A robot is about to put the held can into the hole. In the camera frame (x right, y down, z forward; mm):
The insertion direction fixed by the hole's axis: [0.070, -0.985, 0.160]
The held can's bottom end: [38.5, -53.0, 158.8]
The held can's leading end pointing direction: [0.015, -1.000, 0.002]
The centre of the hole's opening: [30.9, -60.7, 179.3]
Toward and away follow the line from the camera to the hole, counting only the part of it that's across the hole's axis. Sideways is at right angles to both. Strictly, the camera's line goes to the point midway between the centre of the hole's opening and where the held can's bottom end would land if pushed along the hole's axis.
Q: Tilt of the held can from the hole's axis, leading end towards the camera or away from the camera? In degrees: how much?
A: towards, 10°
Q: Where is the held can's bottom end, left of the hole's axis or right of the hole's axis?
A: right
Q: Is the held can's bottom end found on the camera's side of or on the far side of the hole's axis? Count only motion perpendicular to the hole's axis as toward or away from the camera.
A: camera's side
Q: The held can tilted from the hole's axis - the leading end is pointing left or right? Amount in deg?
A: left, 1°
